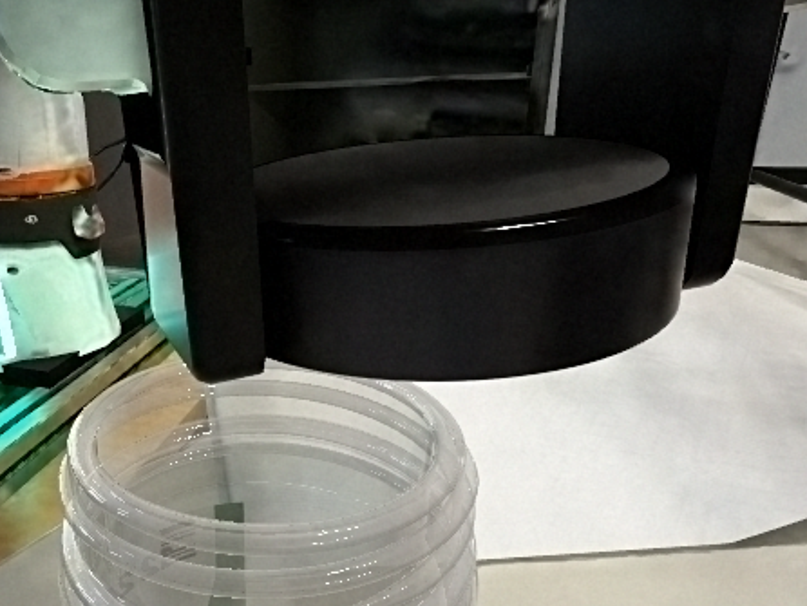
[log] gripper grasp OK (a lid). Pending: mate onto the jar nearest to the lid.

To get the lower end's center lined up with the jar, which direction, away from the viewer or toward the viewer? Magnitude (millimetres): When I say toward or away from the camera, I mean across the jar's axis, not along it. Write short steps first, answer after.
Lower end at (419, 284), jar at (260, 418)
Gap along the axis ≈ 12.0 mm
Pushed straight on, it lands at (412, 378)
Its miss has a component of 47.1 px away from the viewer
Scale that way ≈ 3.72 px/mm
Offset = 47.1 / 3.72 = 12.7 mm
Answer: Toward, 12.7 mm
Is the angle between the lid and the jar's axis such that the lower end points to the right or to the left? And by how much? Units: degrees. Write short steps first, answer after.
Lower end at (419, 284)
10 mm back along its center line: (419, 199)
If it were straight, that would be at (425, 198)
The difference has a component of 6.5 px to the left
At about 9.42 px/mm, that's 6.5 / 9.42 = 0.7 mm
Its rear end leans asin(0.7 / 10) = 4° that way, so its lower end points to the right
Answer: Right, 4°
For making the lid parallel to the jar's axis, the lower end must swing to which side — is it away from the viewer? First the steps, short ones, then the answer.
Lower end at (419, 284)
10 mm back along its center line: (419, 199)
If it were straight, that would be at (425, 198)
The difference has a component of 0.9 px toward the viewer
At about 1.76 px/mm, that's 0.9 / 1.76 = 0.5 mm
Its rear end leans asin(0.5 / 10) = 3° that way, so its lower end points away from the viewer
Answer: No
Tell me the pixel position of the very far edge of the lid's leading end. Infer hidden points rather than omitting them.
(404, 228)
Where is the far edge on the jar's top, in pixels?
(279, 346)
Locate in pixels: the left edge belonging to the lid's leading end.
(209, 294)
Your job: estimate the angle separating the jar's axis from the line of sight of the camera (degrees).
62°
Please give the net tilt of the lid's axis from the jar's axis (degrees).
5°
